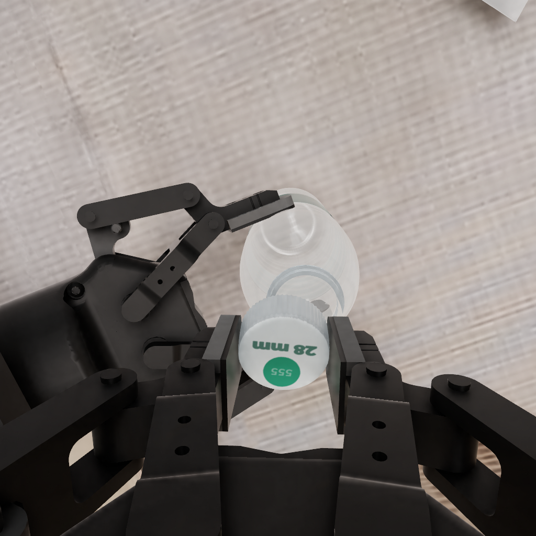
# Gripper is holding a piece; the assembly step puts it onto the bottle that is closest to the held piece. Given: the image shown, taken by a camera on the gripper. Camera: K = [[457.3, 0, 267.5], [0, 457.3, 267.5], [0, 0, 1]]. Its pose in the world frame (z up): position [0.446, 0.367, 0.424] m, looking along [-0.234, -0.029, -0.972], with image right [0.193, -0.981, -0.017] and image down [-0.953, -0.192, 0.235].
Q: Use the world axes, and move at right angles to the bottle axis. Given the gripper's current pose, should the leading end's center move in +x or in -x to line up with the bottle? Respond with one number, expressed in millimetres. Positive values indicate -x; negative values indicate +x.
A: -3.4
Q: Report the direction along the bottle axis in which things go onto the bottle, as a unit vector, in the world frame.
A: [0.00, 0.00, -1.00]
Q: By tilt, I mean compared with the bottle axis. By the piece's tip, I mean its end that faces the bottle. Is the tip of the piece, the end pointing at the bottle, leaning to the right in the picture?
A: Yes
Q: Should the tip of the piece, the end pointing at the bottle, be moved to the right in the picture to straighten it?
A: No
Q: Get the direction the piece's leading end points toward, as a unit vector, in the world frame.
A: [0.21, 0.02, -0.98]
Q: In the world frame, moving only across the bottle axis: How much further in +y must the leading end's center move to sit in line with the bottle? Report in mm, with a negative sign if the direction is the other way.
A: -8.6
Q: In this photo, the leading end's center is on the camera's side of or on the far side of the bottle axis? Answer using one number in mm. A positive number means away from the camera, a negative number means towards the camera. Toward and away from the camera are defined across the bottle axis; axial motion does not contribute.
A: 0.5
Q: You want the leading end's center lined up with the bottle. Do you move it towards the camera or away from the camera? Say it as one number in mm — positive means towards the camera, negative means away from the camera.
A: 0.5
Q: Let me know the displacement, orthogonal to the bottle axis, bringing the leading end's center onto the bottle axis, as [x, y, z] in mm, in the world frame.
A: [3.4, -8.6, 0.0]
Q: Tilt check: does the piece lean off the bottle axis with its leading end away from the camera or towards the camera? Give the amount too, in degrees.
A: towards, 12 degrees
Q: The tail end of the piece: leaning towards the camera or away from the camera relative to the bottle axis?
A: away
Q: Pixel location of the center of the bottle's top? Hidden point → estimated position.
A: (307, 317)
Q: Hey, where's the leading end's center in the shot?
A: (284, 332)
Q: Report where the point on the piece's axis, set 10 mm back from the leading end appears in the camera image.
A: (283, 349)
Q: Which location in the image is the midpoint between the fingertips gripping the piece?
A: (283, 349)
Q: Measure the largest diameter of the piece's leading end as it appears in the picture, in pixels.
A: 88 px
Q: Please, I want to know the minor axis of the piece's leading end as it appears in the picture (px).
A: 74 px
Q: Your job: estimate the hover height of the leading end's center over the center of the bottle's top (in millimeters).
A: 10.9 mm
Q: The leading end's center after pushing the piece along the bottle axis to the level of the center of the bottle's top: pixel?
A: (283, 321)
